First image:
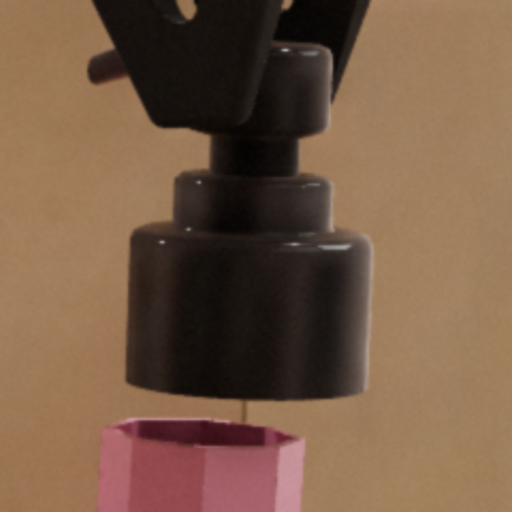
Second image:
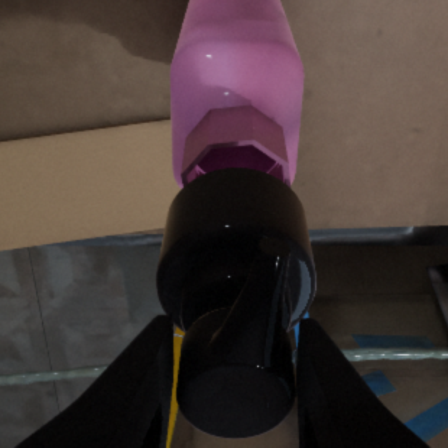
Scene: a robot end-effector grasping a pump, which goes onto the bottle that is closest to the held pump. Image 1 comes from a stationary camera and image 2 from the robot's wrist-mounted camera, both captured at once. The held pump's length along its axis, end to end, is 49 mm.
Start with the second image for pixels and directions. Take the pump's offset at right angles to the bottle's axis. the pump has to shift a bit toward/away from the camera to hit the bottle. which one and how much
toward, 6.5 mm
